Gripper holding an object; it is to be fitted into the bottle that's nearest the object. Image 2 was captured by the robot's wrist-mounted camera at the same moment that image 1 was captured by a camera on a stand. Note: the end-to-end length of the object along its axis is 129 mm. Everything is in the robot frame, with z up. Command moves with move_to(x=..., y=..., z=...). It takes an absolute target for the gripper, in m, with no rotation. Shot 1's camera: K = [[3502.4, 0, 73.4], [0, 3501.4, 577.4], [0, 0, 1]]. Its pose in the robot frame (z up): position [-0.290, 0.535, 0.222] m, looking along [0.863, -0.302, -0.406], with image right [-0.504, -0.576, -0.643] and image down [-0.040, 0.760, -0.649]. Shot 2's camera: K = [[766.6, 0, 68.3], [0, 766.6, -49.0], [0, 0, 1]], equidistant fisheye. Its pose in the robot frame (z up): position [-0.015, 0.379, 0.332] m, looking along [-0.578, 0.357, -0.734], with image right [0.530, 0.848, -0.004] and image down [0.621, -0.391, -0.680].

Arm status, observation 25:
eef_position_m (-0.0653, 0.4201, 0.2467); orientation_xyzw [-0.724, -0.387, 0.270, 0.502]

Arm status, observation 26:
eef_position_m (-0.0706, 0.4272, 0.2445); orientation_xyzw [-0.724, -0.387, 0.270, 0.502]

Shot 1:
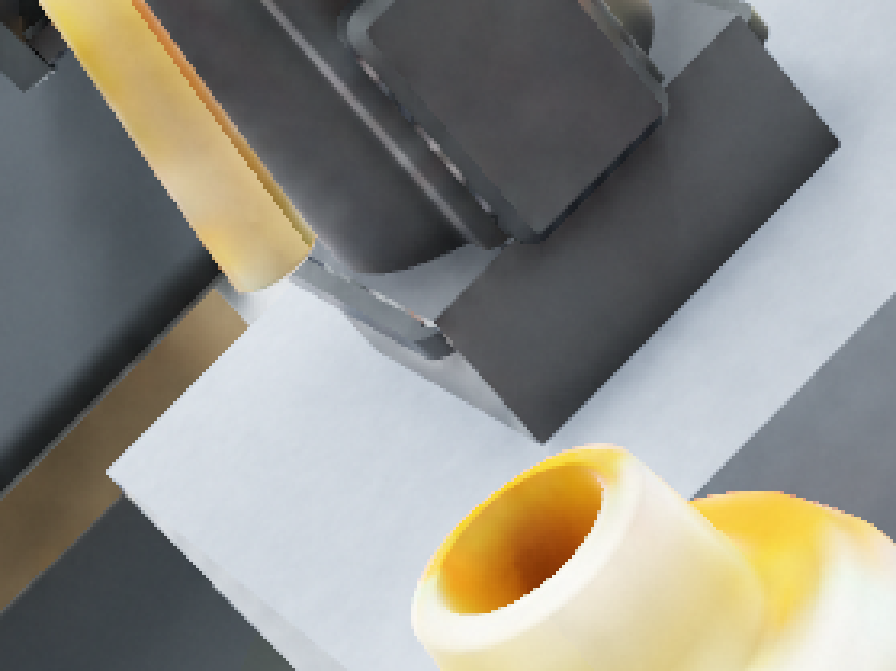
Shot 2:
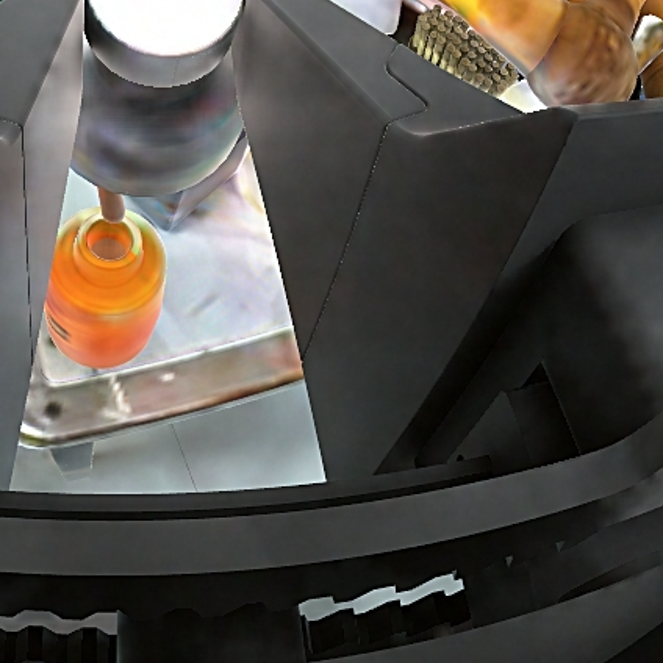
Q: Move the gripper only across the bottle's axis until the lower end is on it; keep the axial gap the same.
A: move_to(x=-0.0727, y=0.4287, z=0.2445)
